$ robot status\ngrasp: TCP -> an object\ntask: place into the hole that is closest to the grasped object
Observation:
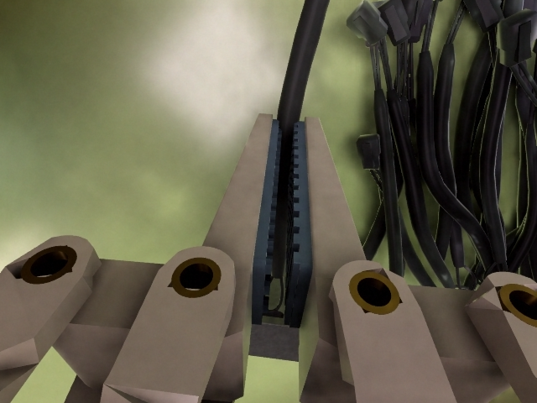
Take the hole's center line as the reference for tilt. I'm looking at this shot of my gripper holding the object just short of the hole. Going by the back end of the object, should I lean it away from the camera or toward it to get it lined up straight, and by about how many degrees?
Away from the camera, 3°
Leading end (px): (269, 312)
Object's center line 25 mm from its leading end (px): (275, 272)
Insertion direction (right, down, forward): [-0.11, 0.87, 0.48]
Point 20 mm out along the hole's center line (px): (277, 280)
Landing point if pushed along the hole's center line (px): (269, 313)
